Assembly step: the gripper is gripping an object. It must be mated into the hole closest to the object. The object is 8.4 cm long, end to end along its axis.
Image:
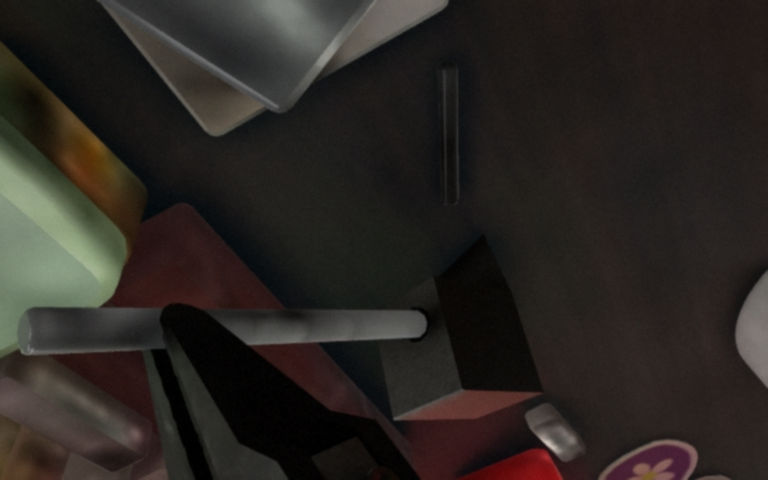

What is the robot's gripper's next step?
Swing the object's rear end 5° toward the top of the picture and 6° away from the viewer, pivoting on its leading end. Move the object 2 mm away from the viewer. Then push it straight in.
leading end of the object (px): (417, 324)
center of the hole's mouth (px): (416, 324)
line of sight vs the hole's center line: 45°
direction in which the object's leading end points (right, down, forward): [0.67, 0.10, 0.74]
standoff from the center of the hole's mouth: 2 mm
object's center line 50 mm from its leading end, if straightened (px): (228, 298)
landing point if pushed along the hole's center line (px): (423, 324)
